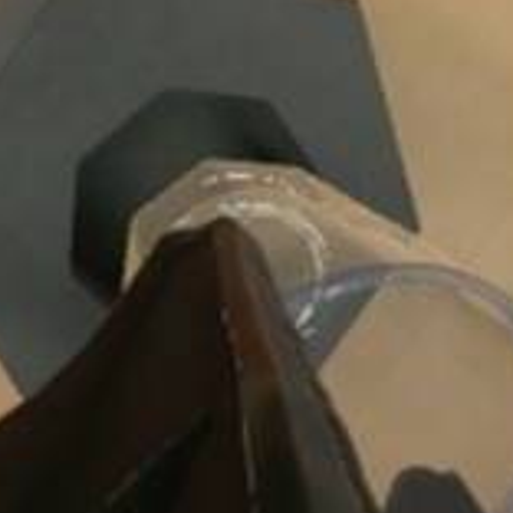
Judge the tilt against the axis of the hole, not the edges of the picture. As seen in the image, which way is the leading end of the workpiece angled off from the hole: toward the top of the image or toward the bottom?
top
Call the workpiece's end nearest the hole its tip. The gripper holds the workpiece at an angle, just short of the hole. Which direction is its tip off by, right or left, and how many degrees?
Right, 7 degrees
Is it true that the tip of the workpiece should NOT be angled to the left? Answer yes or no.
no
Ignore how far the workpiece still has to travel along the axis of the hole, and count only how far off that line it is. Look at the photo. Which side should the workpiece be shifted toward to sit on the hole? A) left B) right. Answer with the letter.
A
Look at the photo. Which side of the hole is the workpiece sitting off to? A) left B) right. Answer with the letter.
B
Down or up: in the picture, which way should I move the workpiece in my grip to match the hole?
up
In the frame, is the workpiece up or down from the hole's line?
It's down from the line in the frame.
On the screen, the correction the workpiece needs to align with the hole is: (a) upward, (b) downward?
(a) upward
